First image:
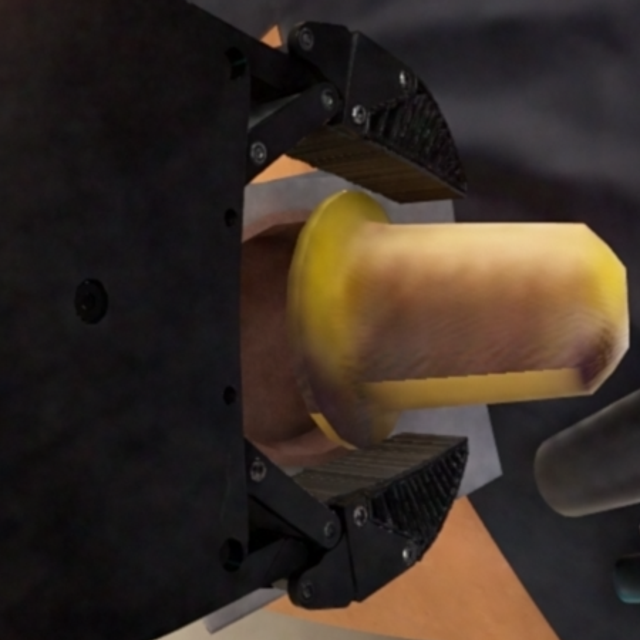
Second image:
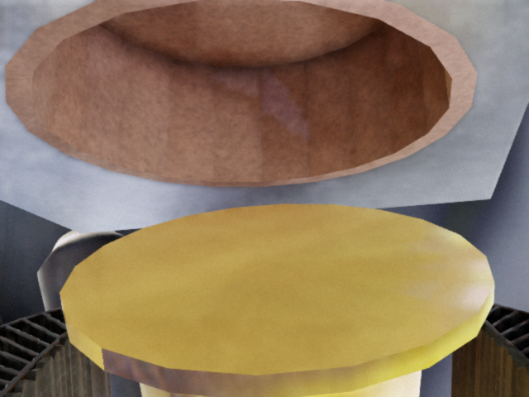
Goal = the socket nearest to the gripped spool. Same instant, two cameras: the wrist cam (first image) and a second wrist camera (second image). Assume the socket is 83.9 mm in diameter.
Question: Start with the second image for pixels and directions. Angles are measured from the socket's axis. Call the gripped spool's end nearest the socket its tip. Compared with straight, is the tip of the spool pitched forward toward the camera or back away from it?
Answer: The tip is pitched forward toward the camera.
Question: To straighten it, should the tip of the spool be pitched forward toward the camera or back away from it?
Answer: The tip should be pitched back away from the camera.
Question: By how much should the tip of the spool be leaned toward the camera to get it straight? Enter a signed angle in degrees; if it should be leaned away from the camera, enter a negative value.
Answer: -32.2°
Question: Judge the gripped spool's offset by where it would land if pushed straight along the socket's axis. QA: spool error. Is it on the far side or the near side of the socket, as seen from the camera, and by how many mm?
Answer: Far side, 4.5 mm
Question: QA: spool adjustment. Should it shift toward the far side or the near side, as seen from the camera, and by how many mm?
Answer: Near side, 4.5 mm
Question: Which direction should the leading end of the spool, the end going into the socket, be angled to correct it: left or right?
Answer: right
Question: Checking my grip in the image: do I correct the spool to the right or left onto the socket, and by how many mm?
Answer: Left, 5.9 mm
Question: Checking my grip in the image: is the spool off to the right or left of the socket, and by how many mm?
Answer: Right, 5.9 mm
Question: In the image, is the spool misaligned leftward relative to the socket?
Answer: No
